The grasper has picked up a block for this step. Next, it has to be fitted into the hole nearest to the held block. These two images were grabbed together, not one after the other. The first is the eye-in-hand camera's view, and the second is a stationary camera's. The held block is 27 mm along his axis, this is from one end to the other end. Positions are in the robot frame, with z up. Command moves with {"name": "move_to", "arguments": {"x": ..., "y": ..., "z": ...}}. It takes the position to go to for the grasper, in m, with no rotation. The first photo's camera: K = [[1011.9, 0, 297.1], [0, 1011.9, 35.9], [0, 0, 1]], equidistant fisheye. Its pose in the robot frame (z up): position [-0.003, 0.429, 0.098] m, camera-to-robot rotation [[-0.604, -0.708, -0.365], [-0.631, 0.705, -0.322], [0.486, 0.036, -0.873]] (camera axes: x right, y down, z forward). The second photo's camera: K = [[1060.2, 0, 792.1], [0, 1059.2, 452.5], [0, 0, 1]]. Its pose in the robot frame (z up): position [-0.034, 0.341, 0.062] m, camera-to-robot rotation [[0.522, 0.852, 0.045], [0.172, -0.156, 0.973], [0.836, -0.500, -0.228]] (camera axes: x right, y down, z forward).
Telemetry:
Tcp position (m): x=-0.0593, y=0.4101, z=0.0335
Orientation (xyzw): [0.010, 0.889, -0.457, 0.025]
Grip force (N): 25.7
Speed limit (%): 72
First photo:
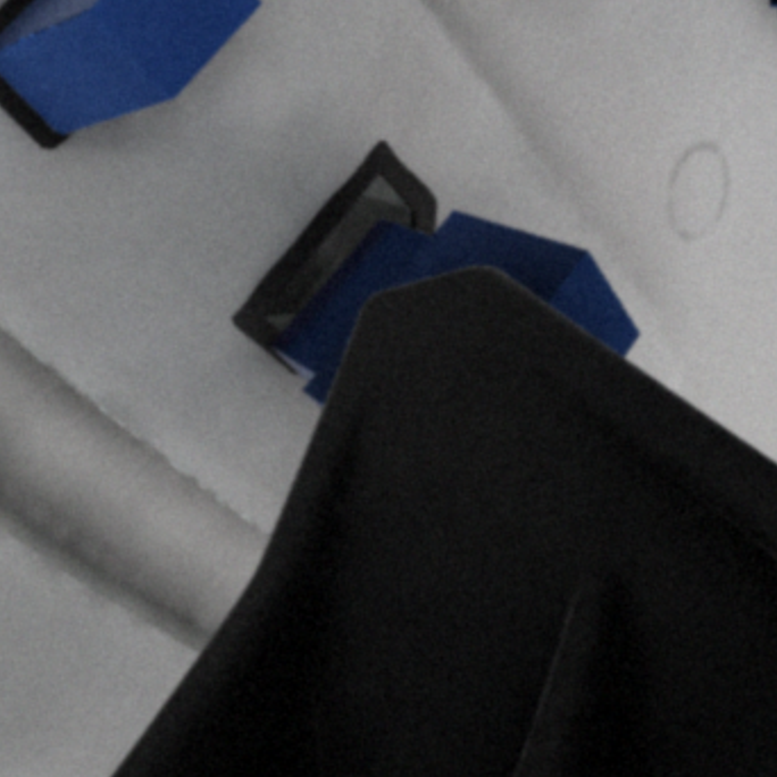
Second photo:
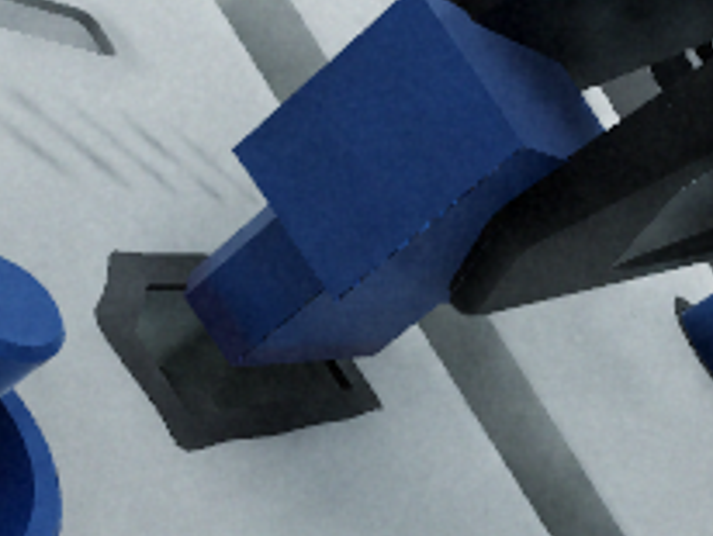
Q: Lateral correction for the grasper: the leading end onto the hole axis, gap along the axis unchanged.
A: {"name": "move_to", "arguments": {"x": -0.0584, "y": 0.4071, "z": 0.0335}}
